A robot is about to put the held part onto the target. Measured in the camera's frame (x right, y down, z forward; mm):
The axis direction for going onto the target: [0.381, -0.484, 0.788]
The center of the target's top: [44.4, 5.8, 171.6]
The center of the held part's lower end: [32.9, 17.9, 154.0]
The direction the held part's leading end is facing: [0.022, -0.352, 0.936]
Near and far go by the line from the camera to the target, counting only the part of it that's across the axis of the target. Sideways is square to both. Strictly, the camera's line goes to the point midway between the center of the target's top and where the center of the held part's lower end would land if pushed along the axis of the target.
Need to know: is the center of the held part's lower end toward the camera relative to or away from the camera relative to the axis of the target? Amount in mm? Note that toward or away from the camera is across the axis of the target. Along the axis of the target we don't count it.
1.5 mm away
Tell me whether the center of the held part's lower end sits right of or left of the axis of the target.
Left
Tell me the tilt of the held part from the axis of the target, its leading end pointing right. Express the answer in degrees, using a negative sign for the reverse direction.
-19
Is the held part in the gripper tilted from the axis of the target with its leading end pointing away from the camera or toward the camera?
Away
